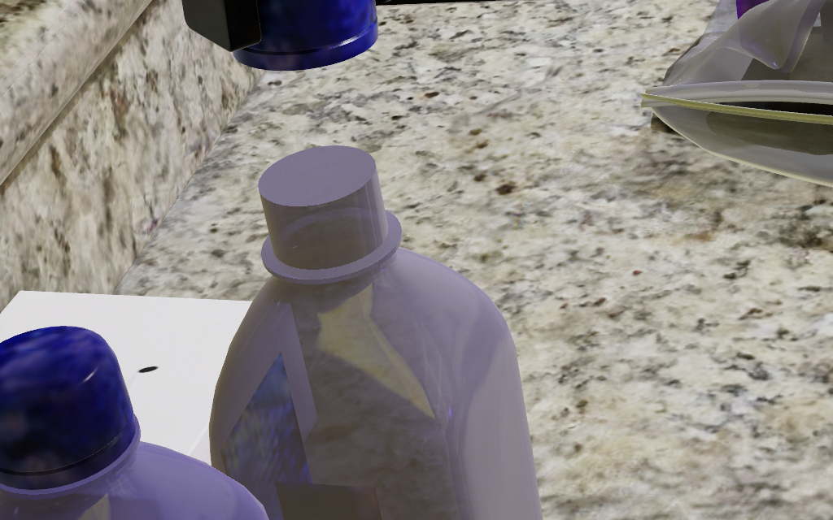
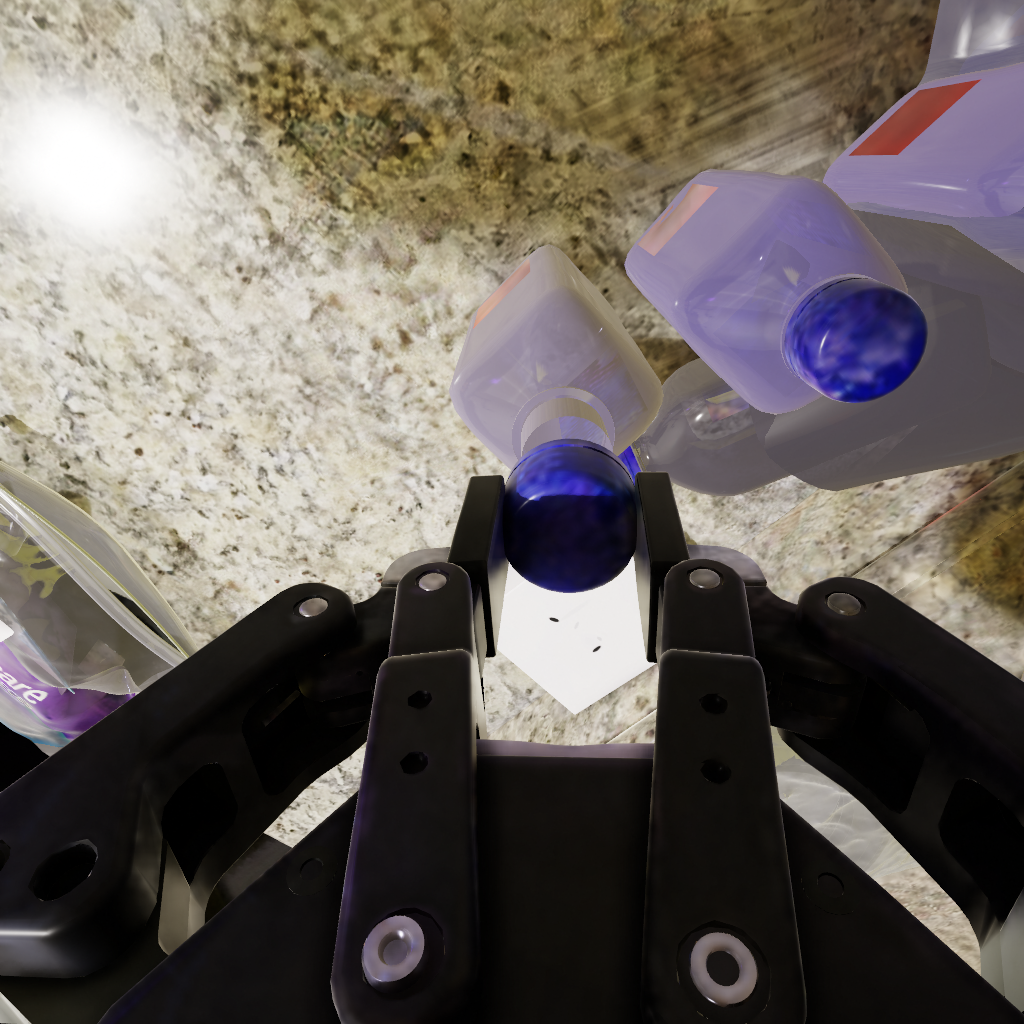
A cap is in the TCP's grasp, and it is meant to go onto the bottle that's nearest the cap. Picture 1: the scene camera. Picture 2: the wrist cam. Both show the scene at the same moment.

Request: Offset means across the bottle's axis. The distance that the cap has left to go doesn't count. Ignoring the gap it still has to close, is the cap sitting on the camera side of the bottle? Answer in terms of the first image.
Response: Yes
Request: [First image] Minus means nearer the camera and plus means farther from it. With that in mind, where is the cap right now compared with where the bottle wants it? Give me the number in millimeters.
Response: -3.9 mm
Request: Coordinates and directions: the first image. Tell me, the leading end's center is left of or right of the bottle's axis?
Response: Right
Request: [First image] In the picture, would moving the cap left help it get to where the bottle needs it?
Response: Yes
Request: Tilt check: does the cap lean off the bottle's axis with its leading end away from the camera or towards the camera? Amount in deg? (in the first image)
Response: Towards, 3°
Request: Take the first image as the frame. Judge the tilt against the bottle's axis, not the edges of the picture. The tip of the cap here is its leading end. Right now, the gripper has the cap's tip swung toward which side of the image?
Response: Left
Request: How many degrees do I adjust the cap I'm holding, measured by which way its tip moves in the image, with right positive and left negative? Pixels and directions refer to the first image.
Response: 4°
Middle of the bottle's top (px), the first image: [316, 174]
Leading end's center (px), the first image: [305, 42]
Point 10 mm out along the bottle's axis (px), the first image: [307, 134]
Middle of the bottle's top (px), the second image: [567, 459]
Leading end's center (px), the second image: [569, 498]
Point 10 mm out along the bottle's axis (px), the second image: [570, 474]
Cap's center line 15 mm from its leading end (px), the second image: [568, 532]
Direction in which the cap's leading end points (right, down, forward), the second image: [0.09, -0.50, 0.86]
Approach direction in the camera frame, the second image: [0.00, -0.48, 0.88]
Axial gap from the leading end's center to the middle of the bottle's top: 33.1 mm
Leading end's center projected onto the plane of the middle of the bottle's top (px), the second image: [559, 443]
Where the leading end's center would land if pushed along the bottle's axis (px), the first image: [336, 179]
